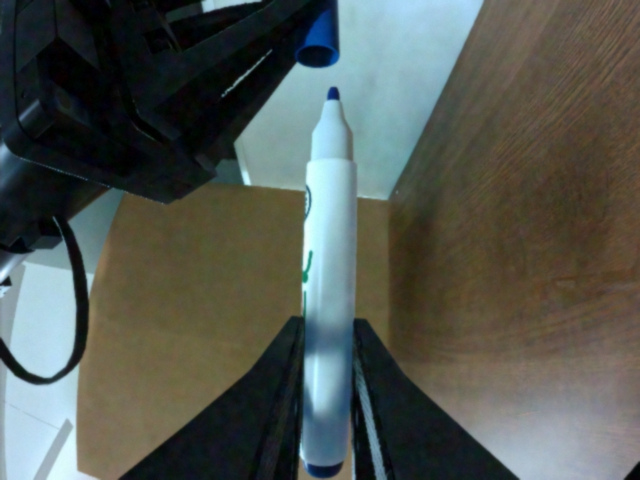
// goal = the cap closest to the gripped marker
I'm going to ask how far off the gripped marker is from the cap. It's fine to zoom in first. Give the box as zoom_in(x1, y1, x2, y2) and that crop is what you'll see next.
zoom_in(260, 30, 410, 180)
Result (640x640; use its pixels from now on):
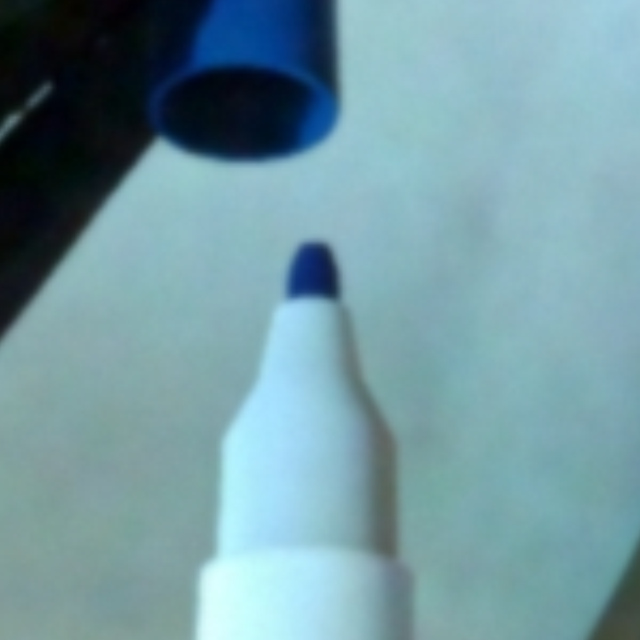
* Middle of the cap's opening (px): (242, 113)
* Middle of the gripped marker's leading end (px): (313, 242)
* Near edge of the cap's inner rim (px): (241, 65)
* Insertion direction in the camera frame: [0.02, -1.00, 0.04]
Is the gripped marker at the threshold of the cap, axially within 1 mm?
No
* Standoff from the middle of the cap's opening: 11.4 mm
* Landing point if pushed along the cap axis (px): (314, 124)
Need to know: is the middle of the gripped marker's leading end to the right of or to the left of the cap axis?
Right
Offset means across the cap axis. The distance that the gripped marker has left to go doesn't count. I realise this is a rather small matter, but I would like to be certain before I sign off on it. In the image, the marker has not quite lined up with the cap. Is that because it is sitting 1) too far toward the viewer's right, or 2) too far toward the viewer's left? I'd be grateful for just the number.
1
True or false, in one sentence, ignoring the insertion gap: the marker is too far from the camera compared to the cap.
True, it is too far from the camera.
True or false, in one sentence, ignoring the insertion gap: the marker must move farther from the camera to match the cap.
False, it must not move farther from the camera.
